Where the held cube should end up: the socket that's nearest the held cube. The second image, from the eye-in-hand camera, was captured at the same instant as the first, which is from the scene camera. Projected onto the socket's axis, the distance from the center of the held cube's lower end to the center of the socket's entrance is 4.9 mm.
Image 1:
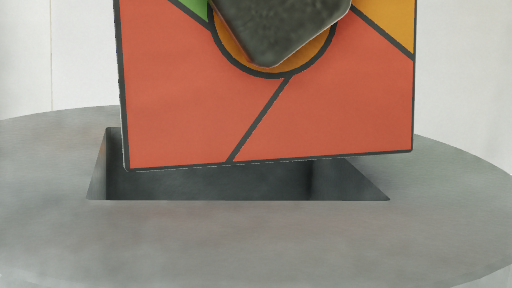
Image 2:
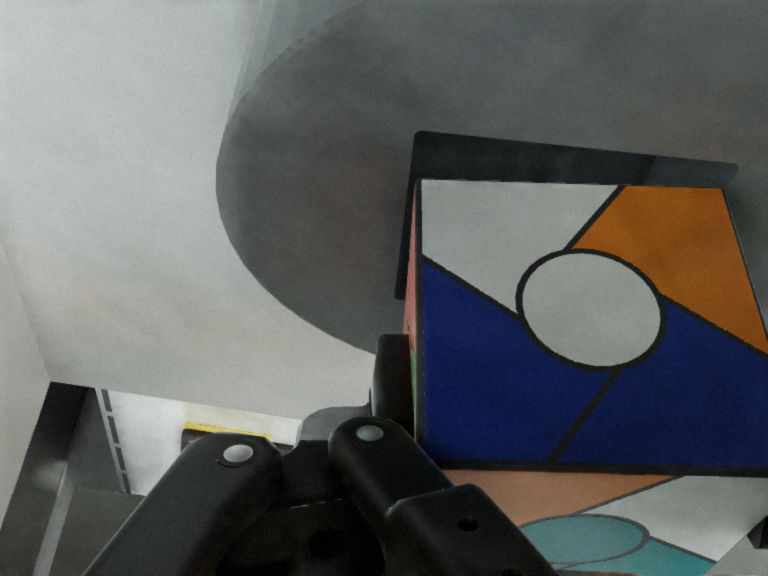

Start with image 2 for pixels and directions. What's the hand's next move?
Swing the held cube's rear end 4.7° to the left and 3.4° away from the viewer, pivoting on its leading end. Shift the held cube 0.005 m toward the viewer. Then slide it straight in.
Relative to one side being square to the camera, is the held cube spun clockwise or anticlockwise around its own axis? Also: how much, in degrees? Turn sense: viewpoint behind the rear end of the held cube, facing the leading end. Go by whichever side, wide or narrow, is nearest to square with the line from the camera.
14.2° clockwise
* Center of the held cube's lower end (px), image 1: [248, 137]
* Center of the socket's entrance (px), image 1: [226, 157]
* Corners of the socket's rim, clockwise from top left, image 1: [106, 126], [315, 131], [392, 200], [84, 200]
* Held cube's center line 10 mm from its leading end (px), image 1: [247, 95]
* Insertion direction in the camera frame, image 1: [-0.06, 0.97, 0.25]
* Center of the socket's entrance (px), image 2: [542, 241]
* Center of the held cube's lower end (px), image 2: [543, 274]
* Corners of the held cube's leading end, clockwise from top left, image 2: [415, 175], [726, 184], [641, 350], [401, 343]
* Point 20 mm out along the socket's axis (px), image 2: [543, 324]
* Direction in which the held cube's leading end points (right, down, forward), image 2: [0.02, -0.80, 0.59]
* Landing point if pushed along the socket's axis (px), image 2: [542, 255]
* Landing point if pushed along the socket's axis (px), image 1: [247, 157]
